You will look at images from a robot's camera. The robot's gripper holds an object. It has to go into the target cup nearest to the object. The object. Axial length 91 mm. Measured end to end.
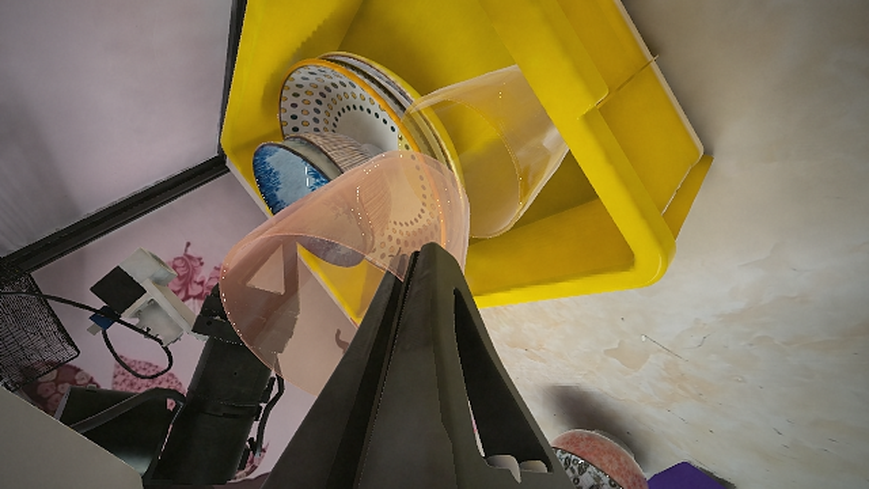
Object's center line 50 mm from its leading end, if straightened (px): (336, 262)
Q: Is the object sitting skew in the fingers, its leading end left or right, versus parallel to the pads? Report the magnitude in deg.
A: Right, 6°
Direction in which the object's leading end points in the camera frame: [0.26, -0.55, 0.79]
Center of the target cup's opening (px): (454, 173)
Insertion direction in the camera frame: [0.64, -0.55, 0.54]
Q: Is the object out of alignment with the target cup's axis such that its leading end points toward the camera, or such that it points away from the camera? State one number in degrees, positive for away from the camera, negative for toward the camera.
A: 24
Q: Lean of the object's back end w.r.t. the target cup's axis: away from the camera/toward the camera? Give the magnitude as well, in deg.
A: Toward, 24°
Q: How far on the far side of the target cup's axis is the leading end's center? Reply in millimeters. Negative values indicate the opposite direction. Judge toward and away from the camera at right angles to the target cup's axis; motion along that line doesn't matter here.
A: 7.4
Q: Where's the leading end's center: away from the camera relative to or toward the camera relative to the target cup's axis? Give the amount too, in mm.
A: Away, 7.4 mm
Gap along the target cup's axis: 30.2 mm
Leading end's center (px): (411, 206)
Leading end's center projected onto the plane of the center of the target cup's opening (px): (447, 179)
